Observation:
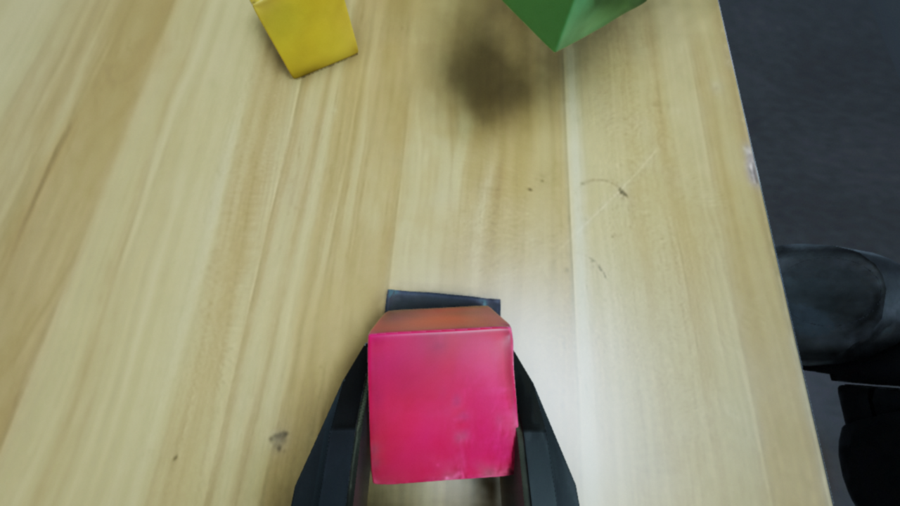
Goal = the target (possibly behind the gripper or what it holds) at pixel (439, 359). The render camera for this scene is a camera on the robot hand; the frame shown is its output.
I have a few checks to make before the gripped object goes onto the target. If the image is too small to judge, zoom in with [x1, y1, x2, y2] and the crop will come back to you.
[300, 206, 600, 506]
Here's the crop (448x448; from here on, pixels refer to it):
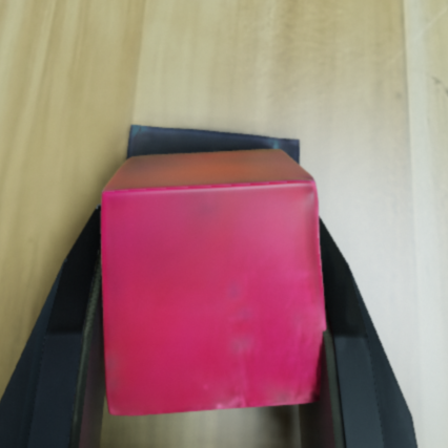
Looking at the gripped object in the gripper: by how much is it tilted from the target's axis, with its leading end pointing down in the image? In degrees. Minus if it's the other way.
-14
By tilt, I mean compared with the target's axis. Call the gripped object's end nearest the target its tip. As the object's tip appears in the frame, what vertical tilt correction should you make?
Tip tilted down
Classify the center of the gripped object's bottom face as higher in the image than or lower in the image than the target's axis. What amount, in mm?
0.1 mm higher
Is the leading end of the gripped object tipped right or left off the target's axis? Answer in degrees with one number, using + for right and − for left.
-2
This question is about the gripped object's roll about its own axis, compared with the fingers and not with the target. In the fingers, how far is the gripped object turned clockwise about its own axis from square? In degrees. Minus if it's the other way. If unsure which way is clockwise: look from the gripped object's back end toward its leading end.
-6
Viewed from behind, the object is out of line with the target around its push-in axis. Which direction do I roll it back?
Clockwise
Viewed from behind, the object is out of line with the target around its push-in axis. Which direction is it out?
Counterclockwise
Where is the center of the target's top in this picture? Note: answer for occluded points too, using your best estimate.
(208, 228)
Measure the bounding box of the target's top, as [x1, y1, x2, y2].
[104, 123, 300, 346]
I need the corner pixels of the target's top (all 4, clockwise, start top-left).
(128, 123), (300, 134), (298, 346), (104, 335)
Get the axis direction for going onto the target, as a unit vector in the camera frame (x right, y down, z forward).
[-0.02, 0.28, 0.96]
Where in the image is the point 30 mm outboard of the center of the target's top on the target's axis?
(207, 232)
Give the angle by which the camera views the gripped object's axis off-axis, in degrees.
16
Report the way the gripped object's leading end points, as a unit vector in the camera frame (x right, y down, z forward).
[-0.06, 0.04, 1.00]
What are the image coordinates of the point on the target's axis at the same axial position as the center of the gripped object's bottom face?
(208, 229)
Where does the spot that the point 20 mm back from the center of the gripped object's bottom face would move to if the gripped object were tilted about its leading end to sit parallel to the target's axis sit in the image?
(209, 232)
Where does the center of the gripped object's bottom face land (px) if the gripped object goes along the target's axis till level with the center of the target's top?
(210, 228)
